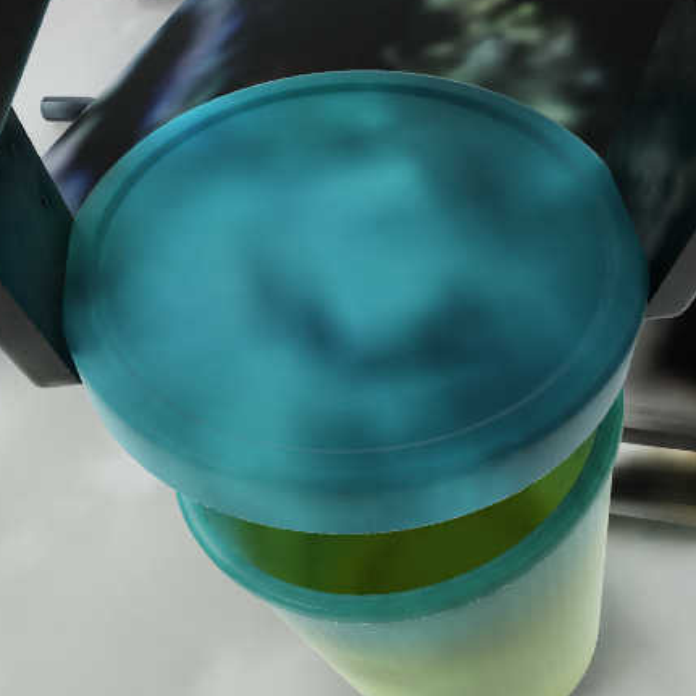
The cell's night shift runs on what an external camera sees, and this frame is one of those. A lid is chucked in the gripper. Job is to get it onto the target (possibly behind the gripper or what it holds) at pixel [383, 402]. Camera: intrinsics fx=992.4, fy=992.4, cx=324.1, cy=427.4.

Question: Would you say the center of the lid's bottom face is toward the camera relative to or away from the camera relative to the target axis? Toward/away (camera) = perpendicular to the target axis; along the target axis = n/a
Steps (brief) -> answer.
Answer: Bottom at [351, 296], target at [383, 402]
Gap along the axis ≈ 19.7 mm
Pushed straight on, it lands at [385, 387]
Its miss has a component of 13.7 px away from the camera
Scale that way ≈ 5.31 px/mm
Offset = 13.7 / 5.31 = 2.6 mm
Answer: Away

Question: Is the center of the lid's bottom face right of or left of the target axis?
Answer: Right

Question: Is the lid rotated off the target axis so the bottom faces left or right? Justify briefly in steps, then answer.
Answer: Bottom at [351, 296]
10 mm back along its center line: [348, 239]
If it were straight, that would be at [331, 241]
The difference has a component of 17.4 px right
At about 8.19 px/mm, that's 17.4 / 8.19 = 2.1 mm
Its back end leans asin(2.1 / 10) = 12° that way, so its bottom points left
Answer: Left

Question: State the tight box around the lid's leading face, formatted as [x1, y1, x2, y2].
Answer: [76, 124, 633, 535]

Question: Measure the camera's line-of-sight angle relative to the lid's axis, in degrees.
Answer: 44

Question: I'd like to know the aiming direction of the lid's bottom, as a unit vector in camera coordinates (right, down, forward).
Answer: [0.06, 0.59, 0.80]

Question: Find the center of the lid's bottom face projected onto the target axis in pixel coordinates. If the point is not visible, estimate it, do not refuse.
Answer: [348, 312]
